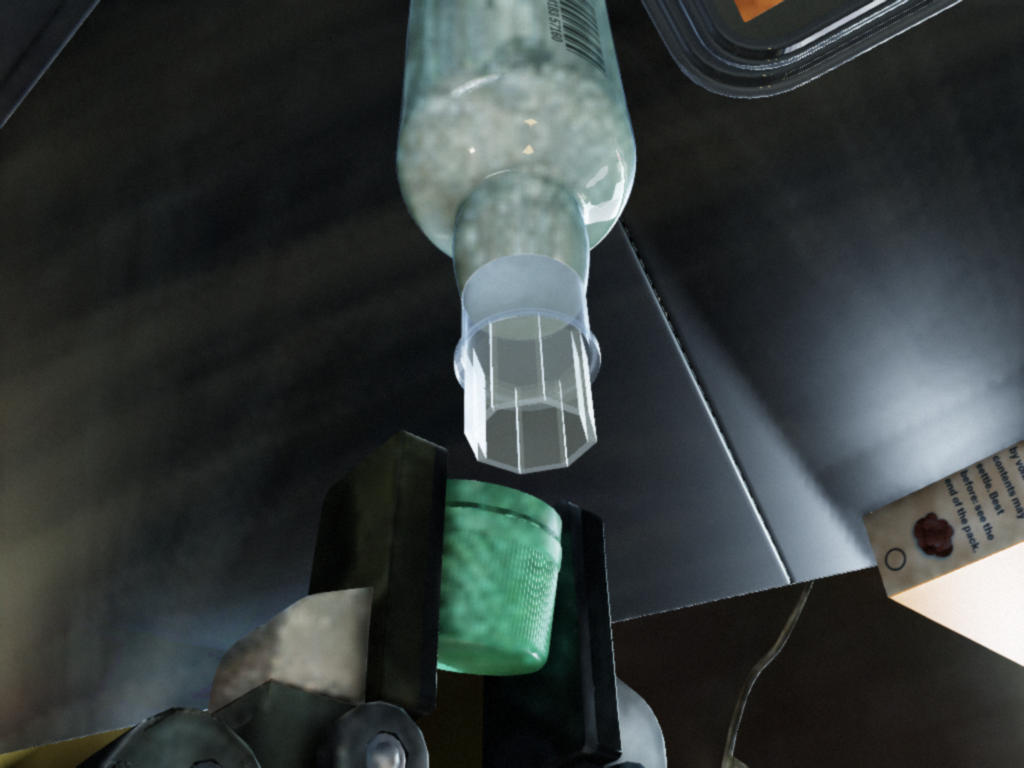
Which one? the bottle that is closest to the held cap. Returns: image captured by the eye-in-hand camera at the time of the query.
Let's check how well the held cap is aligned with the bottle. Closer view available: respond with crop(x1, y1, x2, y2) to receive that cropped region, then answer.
crop(290, 350, 680, 740)
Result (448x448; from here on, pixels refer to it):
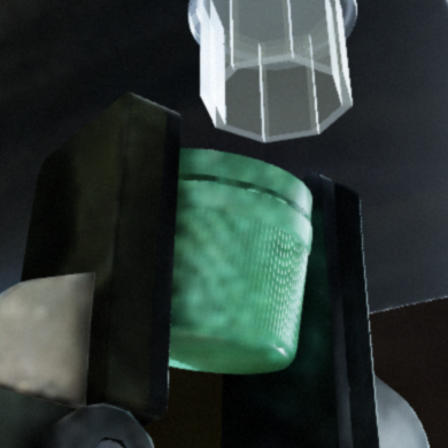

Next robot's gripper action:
Tilt the held cap's rear end 9° right and 10° towards the camera, pivoting on its leading end. Shift the held cap 0.0084 m right and 0.0025 m towards the camera. Then slide it straight on.
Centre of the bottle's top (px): (277, 100)
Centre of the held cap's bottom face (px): (216, 187)
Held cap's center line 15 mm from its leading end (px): (198, 301)
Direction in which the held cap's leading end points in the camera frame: [0.13, -0.86, 0.48]
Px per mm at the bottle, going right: 7.4
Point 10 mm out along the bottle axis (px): (280, 163)
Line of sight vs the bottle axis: 55°
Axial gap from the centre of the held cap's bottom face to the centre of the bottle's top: 0.0116 m
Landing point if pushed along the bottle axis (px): (215, 113)
